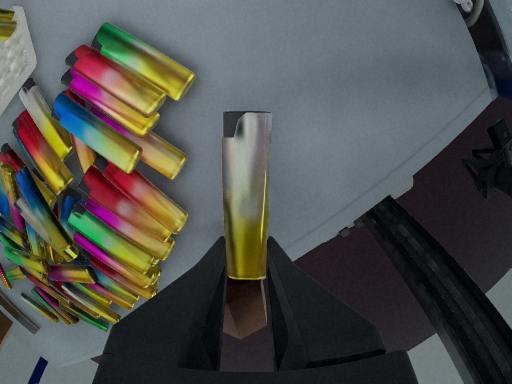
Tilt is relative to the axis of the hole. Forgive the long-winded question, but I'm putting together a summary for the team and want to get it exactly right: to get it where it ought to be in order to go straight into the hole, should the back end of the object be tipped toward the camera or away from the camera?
Toward
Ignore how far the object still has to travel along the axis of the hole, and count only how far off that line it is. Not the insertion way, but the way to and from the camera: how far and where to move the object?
4.8 mm farther from the camera
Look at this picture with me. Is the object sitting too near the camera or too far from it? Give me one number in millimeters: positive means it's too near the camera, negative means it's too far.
+4.8 mm
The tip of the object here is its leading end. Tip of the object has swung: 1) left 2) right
1
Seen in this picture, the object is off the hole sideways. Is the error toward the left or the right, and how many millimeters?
Toward the right, 8.7 mm
